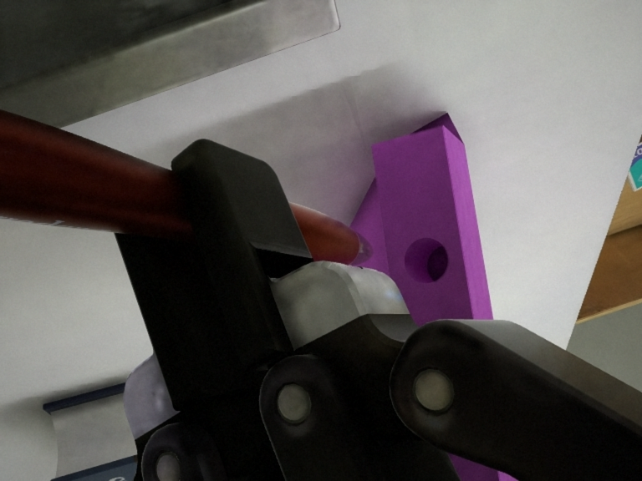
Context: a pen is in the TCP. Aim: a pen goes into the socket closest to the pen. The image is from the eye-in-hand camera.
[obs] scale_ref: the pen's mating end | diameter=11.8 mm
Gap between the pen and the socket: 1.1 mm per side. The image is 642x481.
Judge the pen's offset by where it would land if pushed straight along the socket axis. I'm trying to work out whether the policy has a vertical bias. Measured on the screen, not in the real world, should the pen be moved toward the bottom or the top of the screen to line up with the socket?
Top
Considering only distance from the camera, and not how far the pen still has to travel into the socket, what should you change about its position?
Move it closer to the camera
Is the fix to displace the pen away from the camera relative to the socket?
No
